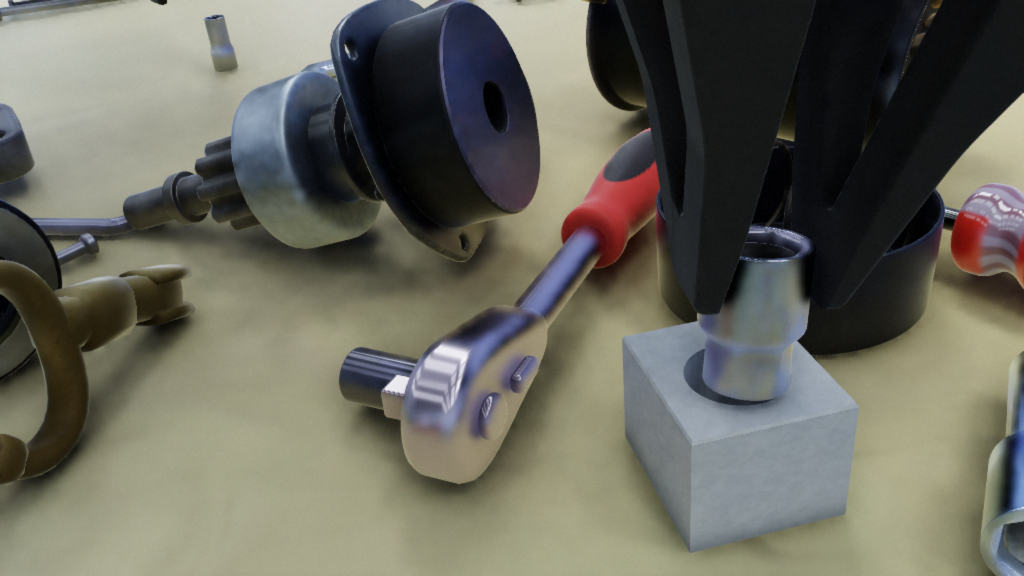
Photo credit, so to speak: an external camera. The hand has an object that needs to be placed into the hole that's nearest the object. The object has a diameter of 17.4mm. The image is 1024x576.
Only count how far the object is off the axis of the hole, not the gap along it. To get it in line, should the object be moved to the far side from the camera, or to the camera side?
To the far side from the camera, 4 mm.
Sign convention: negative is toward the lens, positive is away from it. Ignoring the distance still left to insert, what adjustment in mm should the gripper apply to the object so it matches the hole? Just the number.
4
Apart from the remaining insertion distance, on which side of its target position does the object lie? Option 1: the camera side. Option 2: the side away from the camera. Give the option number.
1
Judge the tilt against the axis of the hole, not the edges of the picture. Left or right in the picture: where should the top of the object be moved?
Left
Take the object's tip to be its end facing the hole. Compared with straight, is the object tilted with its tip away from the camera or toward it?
It's tilted with its tip toward the camera.
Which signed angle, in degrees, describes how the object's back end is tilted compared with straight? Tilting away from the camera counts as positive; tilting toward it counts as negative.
+9°
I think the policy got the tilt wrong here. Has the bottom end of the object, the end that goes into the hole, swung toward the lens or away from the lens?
toward
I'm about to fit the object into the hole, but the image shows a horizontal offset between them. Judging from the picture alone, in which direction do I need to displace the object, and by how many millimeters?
Left, 2 mm.
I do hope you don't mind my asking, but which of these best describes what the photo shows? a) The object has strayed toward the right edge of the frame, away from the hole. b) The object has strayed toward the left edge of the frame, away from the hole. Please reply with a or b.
a
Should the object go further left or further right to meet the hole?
left
